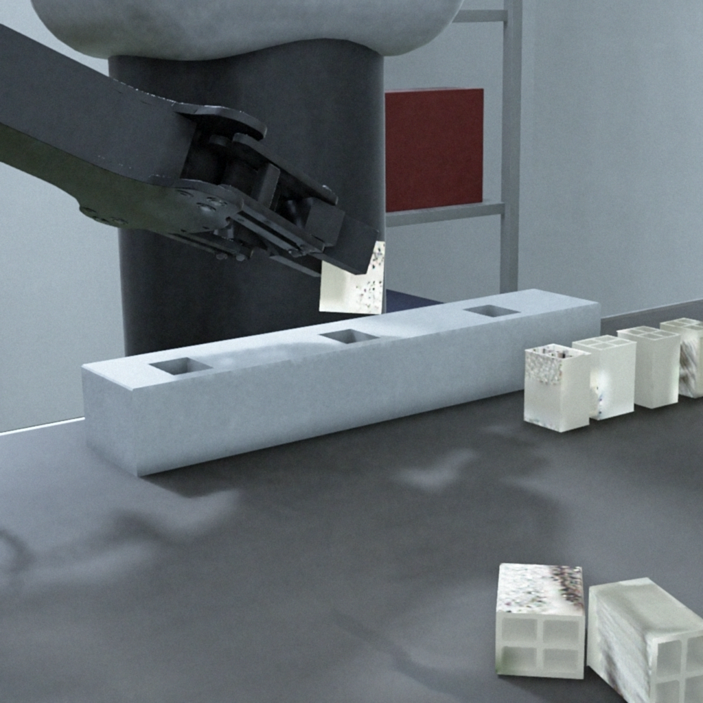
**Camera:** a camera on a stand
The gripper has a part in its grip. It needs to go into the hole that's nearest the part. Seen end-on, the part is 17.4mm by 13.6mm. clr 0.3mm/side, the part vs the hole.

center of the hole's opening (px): (348, 336)
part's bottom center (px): (350, 312)
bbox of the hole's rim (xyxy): [316, 328, 381, 344]
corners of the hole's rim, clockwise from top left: (316, 334), (350, 328), (381, 337), (347, 344)
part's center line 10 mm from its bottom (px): (351, 282)
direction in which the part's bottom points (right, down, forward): [-0.06, 1.00, 0.03]
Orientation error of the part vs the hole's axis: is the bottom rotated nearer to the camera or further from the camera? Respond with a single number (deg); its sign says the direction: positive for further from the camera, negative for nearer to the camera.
-12
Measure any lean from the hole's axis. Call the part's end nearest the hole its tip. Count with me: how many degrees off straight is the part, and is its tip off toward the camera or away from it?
12 degrees, toward the camera.
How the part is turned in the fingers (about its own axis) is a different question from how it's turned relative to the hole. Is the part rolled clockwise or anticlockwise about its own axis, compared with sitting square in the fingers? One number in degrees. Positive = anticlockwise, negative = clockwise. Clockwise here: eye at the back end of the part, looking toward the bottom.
3
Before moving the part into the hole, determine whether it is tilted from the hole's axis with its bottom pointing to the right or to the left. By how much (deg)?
4° left
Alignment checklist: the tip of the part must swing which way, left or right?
right
